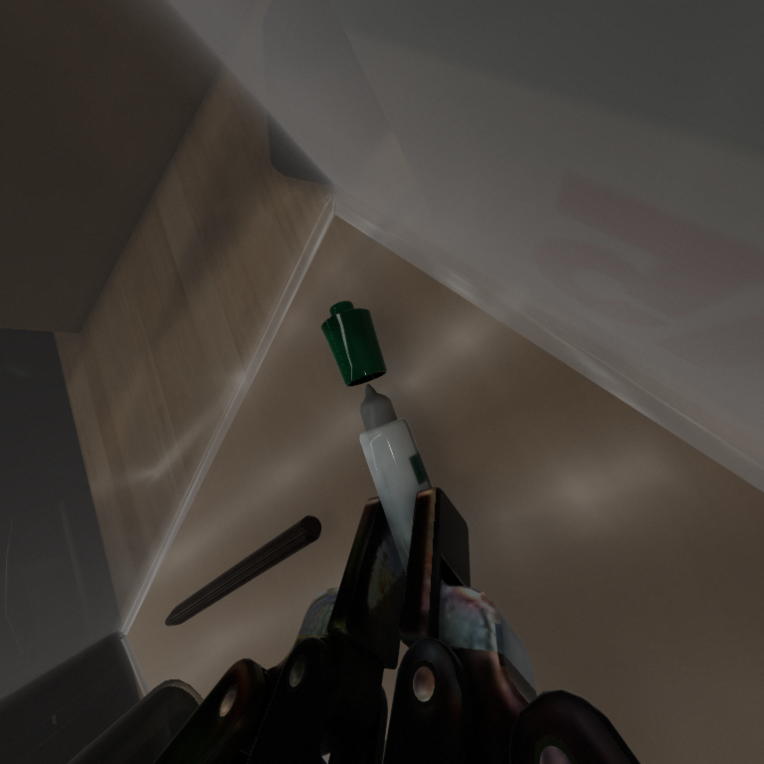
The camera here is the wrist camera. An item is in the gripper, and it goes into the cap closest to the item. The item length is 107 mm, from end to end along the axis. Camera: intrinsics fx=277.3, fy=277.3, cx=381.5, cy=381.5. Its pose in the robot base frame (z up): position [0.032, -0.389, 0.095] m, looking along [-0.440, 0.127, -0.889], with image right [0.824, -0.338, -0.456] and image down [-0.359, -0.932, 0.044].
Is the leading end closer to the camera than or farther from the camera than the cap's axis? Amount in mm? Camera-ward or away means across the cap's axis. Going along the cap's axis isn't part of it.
Hard to tell from this view: probably between 0.0 mm and 10.0 mm farther. I'd look again from closer, or from another side.
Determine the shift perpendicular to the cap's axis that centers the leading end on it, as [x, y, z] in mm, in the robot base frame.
[1.5, 0.0, 1.8]
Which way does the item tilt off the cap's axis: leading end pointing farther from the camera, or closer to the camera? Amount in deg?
Farther, 1°
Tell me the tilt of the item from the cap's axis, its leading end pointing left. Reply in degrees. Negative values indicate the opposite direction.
0
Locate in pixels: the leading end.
(367, 384)
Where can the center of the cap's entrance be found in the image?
(366, 378)
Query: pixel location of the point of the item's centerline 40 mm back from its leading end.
(408, 497)
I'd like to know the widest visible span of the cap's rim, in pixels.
40 px
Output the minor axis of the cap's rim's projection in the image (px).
6 px
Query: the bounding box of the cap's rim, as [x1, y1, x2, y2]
[347, 371, 385, 386]
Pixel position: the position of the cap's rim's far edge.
(367, 381)
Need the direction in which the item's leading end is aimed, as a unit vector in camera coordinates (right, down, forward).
[-0.34, -0.93, 0.14]
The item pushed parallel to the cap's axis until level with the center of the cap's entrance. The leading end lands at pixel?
(366, 380)
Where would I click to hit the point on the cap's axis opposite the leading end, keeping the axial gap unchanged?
(368, 382)
